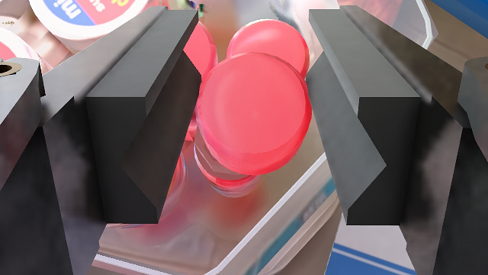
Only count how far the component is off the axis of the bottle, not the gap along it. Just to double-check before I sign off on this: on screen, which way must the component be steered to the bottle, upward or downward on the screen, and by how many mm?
Upward, 2 mm
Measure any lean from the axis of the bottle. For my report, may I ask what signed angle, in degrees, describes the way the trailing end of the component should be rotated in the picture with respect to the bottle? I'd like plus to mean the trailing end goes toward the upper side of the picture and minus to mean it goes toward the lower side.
-3°
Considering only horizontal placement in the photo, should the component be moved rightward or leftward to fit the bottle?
It should be moved leftward.
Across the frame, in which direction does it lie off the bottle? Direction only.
right
